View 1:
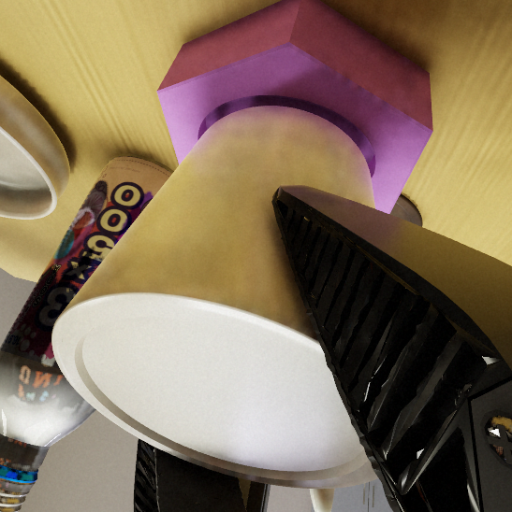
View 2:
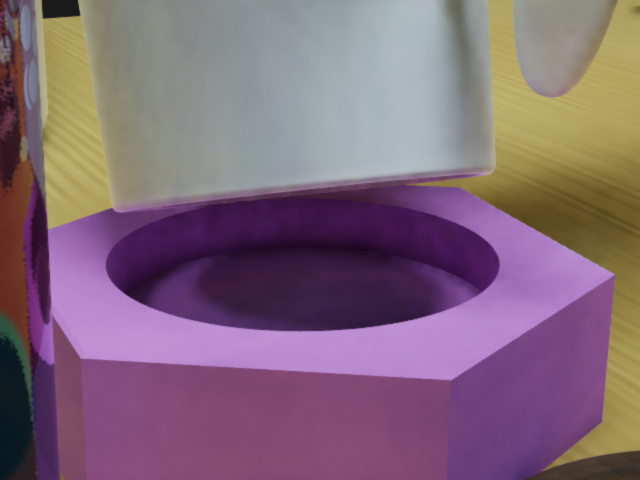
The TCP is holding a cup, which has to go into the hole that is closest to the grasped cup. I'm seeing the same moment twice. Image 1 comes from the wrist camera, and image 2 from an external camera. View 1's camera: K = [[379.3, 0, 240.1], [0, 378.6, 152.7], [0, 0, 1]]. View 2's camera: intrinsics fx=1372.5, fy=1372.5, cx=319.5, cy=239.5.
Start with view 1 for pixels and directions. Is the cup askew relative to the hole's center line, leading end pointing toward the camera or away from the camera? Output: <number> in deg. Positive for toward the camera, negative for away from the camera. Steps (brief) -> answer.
If it were straight, the cup would be seen about 57° from end-on
It's seen about 38° from end-on
Its back end leans 57 - 38 = 19° toward the camera, so its leading end points away from the camera
So: -19
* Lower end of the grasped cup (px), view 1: [277, 182]
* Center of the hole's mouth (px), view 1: [282, 159]
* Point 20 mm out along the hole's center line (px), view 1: [273, 195]
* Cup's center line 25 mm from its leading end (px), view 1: [267, 221]
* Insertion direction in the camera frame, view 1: [0.25, -0.77, 0.59]
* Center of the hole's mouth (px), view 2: [303, 256]
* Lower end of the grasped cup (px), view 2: [305, 195]
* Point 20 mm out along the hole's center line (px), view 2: [304, 162]
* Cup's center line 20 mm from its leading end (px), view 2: [295, 96]
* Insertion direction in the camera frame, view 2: [-0.01, 0.94, 0.33]
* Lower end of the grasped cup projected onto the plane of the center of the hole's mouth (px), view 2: [304, 256]
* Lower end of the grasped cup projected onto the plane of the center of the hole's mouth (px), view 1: [282, 159]

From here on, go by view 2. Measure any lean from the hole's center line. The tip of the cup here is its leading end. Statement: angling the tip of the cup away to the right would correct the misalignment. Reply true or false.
false

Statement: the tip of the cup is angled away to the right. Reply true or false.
true
